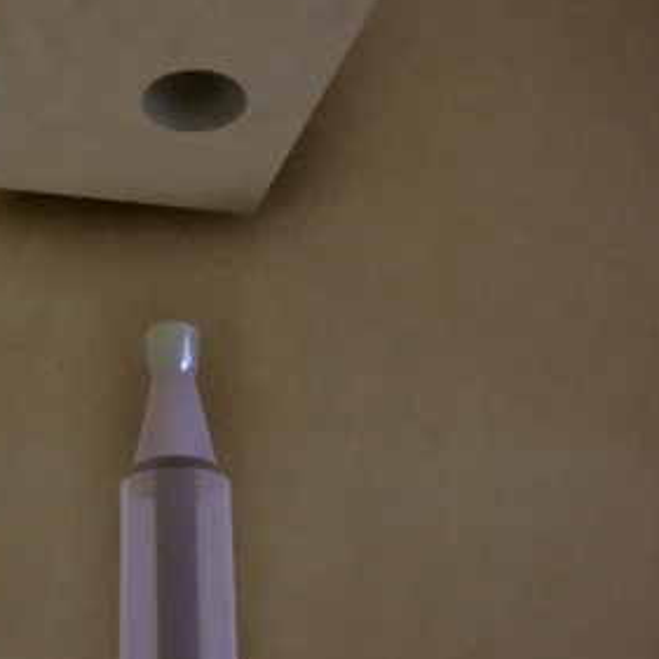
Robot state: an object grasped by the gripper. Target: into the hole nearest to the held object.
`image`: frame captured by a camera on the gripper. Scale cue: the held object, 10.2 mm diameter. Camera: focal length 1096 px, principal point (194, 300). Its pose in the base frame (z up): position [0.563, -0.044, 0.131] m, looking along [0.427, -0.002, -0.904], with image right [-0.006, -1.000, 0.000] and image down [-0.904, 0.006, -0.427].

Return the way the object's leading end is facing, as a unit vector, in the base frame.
[1.00, 0.02, -0.05]

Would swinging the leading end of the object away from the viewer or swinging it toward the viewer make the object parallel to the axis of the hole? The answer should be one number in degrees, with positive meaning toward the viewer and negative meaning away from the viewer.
3

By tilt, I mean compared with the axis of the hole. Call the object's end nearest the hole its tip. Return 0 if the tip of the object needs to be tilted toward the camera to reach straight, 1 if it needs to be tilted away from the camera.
0

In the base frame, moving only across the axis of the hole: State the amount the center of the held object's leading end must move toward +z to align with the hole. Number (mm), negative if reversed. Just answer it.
-3

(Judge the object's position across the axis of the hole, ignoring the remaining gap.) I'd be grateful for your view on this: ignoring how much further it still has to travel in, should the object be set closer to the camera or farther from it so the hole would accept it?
farther

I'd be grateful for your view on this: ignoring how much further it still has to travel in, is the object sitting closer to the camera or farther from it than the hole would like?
closer

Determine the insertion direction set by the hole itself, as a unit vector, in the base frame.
[1.00, 0.01, 0.00]

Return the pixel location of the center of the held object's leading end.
(172, 333)

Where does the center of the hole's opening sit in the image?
(194, 102)

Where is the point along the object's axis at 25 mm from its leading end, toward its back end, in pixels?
(177, 579)

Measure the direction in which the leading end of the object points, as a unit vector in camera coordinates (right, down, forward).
[-0.03, -0.88, 0.47]

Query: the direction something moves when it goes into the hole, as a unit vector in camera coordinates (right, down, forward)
[-0.02, -0.90, 0.43]

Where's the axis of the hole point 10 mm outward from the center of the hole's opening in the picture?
(195, 176)

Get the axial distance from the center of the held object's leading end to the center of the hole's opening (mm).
30 mm

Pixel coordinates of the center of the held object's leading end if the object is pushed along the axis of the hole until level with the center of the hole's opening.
(170, 88)

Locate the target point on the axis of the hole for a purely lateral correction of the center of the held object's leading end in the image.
(199, 343)

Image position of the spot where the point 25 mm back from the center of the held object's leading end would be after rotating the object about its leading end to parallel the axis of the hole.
(175, 582)

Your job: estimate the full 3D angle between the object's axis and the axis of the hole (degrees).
3°
